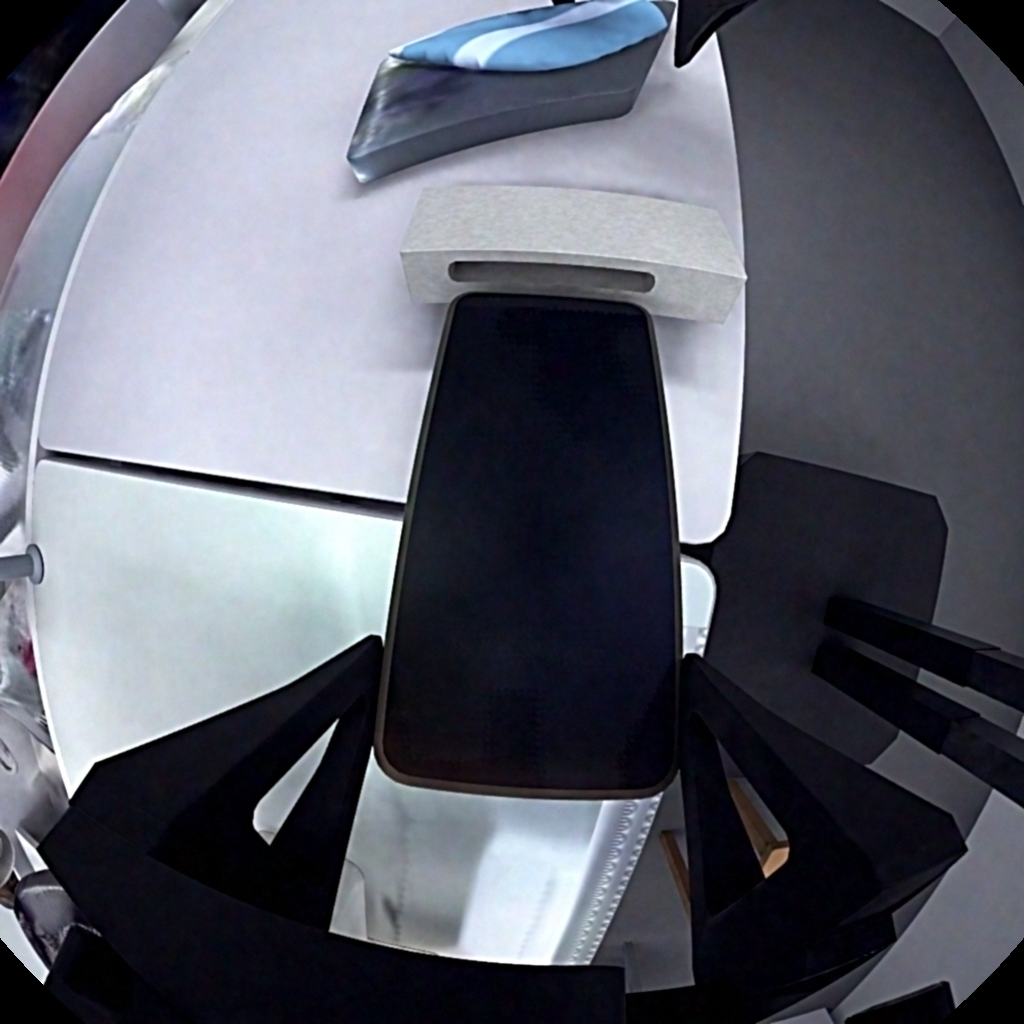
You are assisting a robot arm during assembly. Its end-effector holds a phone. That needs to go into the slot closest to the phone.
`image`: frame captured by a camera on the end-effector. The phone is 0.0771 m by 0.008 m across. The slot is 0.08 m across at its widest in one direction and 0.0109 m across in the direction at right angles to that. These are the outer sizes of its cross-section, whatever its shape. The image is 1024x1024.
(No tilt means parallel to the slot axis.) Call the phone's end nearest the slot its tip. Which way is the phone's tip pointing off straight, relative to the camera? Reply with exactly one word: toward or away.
away

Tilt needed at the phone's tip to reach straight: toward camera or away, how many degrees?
Toward, 3.0°

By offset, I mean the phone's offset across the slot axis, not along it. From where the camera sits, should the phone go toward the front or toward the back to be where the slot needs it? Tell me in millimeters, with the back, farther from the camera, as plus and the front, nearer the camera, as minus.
-7.4 mm
